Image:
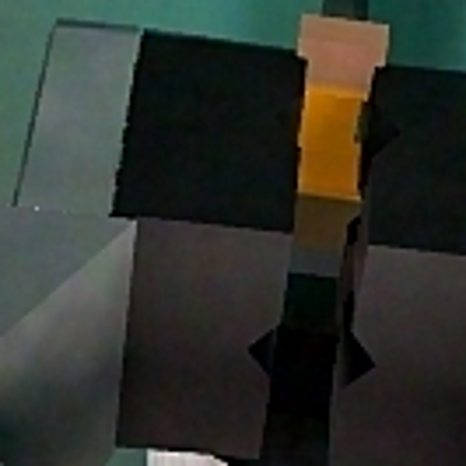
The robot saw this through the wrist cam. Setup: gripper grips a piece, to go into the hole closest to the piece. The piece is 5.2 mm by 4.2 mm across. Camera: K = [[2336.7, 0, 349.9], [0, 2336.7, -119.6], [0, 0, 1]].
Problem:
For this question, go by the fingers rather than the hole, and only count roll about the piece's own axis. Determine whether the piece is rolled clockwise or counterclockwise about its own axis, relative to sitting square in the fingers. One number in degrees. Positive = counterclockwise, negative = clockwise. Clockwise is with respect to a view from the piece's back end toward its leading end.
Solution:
-1

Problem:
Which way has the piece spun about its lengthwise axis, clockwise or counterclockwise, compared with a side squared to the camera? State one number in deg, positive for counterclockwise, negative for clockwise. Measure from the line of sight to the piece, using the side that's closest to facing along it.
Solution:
3

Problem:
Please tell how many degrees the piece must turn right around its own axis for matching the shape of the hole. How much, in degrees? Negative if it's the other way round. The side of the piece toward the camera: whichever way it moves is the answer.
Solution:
-2

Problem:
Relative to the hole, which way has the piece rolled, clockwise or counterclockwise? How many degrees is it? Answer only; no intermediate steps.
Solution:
counterclockwise, 2°

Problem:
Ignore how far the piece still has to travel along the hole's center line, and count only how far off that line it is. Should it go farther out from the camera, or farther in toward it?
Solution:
Farther in toward the camera, 4.1 mm.

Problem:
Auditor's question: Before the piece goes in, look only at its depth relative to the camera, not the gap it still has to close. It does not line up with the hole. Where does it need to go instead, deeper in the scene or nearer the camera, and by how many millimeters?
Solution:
Nearer the camera, 4.1 mm

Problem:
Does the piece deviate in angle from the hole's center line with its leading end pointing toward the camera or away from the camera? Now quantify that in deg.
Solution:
0°

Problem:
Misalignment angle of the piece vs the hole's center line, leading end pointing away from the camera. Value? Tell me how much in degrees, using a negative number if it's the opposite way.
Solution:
0

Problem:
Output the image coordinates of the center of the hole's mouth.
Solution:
(292, 371)

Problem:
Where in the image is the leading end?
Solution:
(309, 247)

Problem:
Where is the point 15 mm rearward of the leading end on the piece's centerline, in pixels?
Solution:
(338, 70)

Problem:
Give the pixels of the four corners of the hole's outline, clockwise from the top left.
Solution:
(246, 328), (348, 344), (339, 415), (234, 398)

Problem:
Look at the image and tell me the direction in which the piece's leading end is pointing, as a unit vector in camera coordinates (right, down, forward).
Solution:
[-0.12, 0.76, 0.63]

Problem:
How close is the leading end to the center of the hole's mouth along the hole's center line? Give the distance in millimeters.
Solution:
6.7 mm

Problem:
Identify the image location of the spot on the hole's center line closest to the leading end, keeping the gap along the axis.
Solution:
(304, 299)

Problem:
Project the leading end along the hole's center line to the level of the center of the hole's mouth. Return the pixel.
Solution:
(297, 318)

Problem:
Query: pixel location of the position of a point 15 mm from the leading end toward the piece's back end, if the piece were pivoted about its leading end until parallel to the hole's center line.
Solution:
(338, 71)
